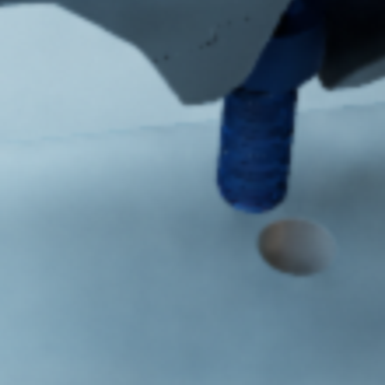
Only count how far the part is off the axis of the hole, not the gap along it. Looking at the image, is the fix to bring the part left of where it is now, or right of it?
The fix is to bring it right.
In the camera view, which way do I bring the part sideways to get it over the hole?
To the right
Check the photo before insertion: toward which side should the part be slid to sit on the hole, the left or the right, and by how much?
The right, 6 mm
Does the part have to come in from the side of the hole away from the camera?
No
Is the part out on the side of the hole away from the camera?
No
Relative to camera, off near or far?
Near
